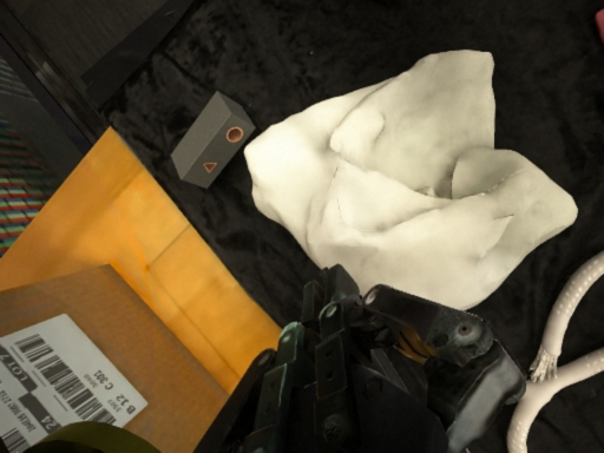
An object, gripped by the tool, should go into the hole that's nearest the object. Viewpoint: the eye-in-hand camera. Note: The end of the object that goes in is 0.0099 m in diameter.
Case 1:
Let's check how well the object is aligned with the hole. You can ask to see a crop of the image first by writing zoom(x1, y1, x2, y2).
zoom(180, 90, 410, 320)
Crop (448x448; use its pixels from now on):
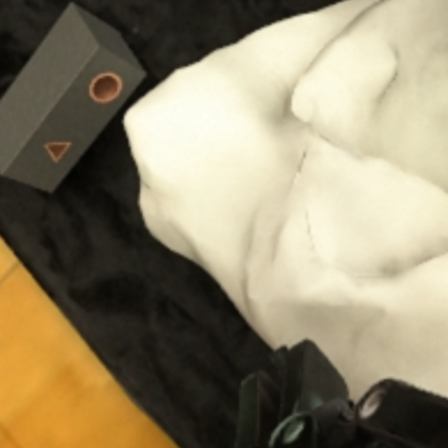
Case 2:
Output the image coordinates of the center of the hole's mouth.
(105, 87)
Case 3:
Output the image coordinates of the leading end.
(276, 349)
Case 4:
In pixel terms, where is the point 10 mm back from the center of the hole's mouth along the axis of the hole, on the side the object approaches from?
(114, 101)
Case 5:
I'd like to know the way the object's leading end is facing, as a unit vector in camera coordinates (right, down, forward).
[-0.52, -0.84, 0.16]
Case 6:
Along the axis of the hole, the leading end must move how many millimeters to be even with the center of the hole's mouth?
140 mm
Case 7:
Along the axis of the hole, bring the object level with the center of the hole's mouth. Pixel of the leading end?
(113, 87)
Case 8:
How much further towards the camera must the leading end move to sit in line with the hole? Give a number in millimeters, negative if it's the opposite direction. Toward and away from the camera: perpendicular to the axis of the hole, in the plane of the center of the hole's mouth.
2
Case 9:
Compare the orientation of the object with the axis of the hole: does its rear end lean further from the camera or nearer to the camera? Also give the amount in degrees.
Unclear from this view: probably between 8° further and 42° further. I'd look again from closer, or from another side.
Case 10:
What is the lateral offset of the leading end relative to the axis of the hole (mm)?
3
